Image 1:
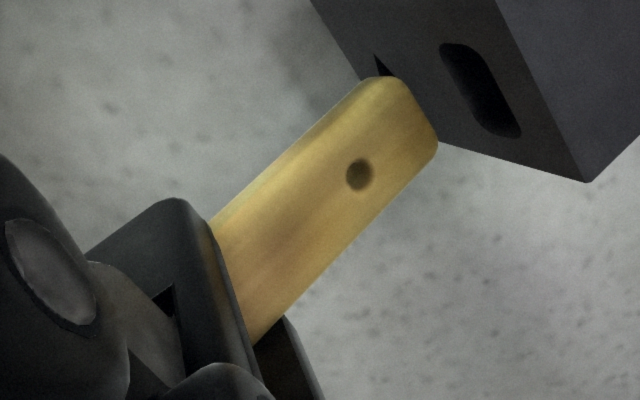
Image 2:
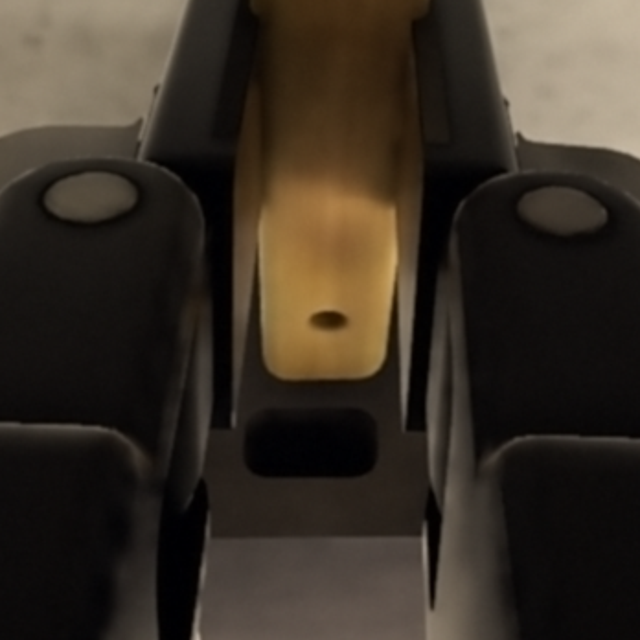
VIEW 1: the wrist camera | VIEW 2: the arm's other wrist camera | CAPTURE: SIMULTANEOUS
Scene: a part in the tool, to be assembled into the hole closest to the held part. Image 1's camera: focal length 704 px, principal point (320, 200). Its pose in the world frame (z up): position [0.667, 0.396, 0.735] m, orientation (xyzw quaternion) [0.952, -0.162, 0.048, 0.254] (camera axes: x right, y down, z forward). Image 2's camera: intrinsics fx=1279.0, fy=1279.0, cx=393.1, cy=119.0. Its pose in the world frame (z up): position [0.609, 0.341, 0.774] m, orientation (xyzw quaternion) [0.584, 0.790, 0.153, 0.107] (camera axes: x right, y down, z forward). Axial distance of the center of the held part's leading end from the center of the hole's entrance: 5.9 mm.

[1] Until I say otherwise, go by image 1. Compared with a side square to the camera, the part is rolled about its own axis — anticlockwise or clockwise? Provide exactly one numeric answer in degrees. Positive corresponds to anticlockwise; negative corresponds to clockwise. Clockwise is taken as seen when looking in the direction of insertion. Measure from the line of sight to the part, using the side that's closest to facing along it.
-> -25.5
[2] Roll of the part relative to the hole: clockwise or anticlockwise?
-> anticlockwise
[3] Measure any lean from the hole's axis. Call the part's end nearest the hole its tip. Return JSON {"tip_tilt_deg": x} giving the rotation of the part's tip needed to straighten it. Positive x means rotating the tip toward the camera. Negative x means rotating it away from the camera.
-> {"tip_tilt_deg": 7.0}
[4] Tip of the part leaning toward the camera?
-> No
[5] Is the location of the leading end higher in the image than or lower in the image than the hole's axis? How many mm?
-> 4.4 mm higher
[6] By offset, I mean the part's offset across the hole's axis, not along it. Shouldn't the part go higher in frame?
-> No
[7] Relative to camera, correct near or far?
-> Near
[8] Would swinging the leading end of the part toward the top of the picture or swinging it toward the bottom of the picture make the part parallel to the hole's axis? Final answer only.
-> down
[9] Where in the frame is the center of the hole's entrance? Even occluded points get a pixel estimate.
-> (479, 92)
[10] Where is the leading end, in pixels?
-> (410, 107)
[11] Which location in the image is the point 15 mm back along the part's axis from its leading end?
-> (331, 184)
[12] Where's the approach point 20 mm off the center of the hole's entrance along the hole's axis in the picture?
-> (361, 198)
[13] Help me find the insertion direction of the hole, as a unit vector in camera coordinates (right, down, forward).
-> [0.73, -0.65, 0.18]
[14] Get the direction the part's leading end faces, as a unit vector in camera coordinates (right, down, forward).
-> [0.68, -0.67, 0.30]
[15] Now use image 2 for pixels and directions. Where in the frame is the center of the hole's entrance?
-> (311, 441)
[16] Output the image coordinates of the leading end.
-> (323, 356)
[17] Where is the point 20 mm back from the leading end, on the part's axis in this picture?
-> (328, 248)
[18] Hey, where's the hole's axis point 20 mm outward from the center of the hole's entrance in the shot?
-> (311, 321)
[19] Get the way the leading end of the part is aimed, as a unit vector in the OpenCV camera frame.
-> [-0.06, 0.66, 0.75]
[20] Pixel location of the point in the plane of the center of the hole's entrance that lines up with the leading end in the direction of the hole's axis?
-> (323, 389)
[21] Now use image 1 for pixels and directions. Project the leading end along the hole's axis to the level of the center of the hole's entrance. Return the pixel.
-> (442, 79)
